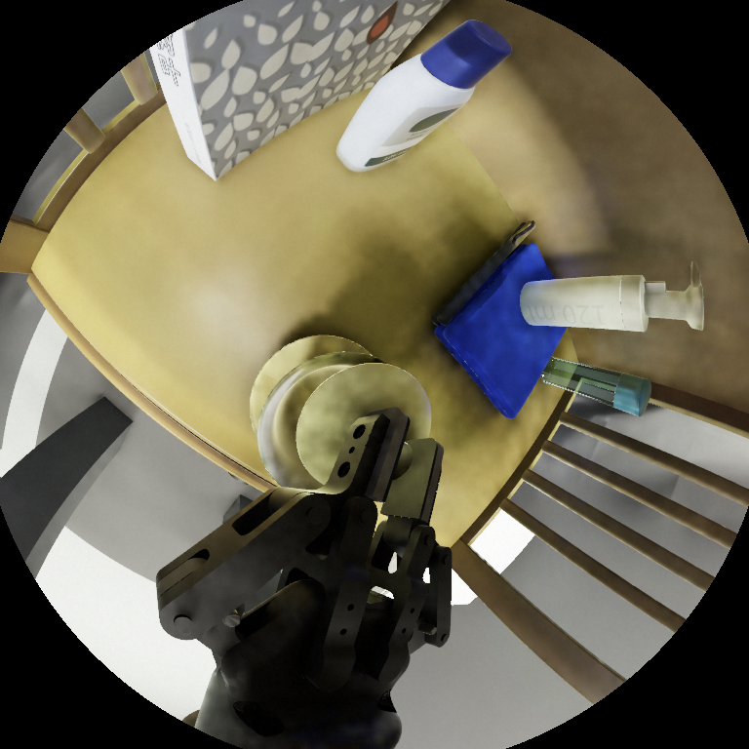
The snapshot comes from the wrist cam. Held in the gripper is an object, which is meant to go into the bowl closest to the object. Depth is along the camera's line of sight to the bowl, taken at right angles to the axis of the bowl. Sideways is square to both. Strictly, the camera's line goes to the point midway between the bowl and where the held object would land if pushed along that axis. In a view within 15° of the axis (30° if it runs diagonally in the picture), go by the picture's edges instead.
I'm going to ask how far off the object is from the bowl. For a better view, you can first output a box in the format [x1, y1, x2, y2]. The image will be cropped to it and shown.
[170, 270, 500, 600]
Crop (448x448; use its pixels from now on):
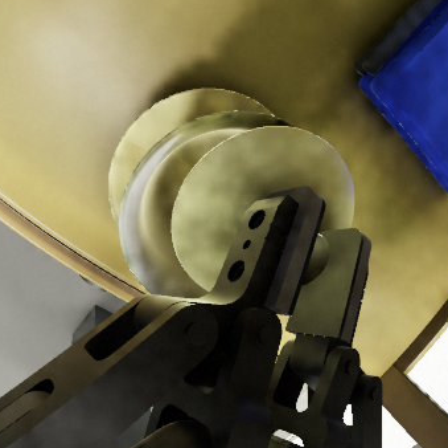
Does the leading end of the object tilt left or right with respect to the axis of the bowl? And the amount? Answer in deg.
right, 2.1°
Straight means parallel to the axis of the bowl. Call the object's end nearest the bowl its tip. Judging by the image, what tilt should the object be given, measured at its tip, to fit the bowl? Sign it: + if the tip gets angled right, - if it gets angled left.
-2.1°
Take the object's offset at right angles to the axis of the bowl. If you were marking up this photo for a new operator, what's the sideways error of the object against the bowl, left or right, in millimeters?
Right, 12 mm
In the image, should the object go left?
Yes
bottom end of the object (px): [269, 221]
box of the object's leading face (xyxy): [171, 125, 352, 299]
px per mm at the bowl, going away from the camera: 2.2
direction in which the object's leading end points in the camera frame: [-0.36, -0.25, 0.90]
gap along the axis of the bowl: 0.7 cm
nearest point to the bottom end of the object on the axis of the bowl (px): [238, 232]
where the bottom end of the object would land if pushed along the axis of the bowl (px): [263, 215]
